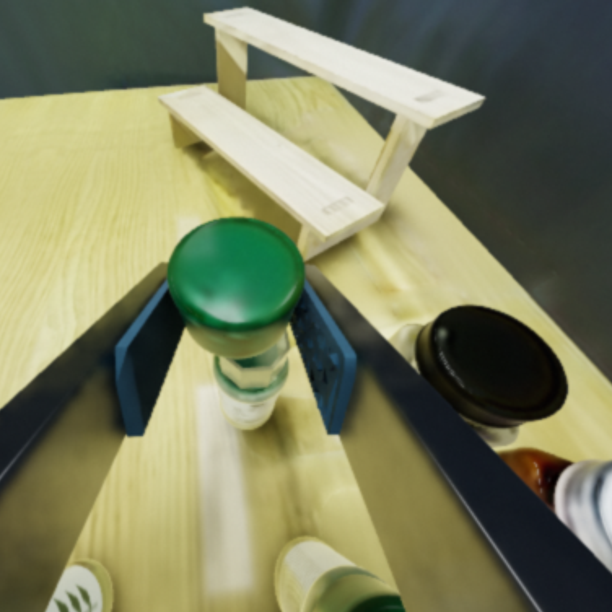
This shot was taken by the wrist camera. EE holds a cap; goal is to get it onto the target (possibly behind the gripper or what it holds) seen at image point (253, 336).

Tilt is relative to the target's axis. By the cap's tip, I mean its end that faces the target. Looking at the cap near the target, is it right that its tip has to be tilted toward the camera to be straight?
Yes
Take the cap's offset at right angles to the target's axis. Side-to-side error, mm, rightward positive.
-6 mm
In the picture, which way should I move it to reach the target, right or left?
right
